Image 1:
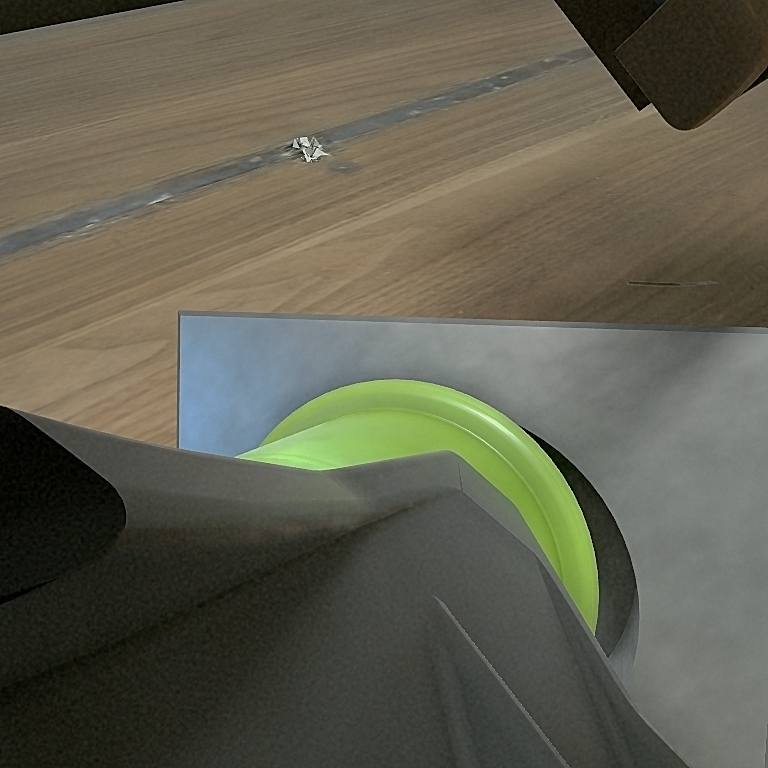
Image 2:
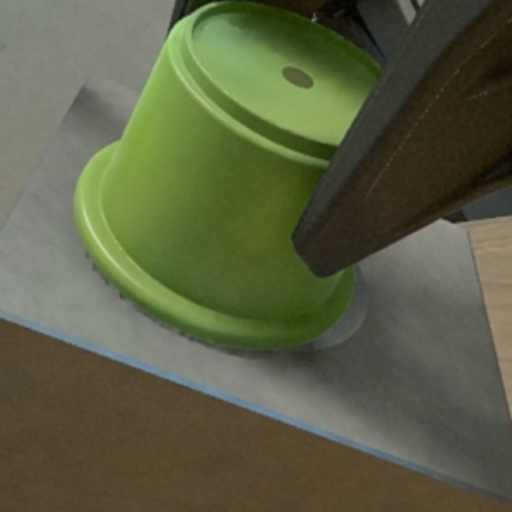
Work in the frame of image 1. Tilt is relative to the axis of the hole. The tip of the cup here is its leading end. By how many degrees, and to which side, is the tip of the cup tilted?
5° to the right

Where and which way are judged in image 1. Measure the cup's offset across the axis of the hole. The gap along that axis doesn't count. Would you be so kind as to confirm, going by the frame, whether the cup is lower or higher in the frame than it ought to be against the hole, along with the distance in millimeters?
Higher, 4 mm

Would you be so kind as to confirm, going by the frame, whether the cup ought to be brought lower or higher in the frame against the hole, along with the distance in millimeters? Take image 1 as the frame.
Lower, 4 mm

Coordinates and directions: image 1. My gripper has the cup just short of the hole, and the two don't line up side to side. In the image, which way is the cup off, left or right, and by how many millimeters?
Left, 4 mm

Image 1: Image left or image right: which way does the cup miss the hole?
Image left
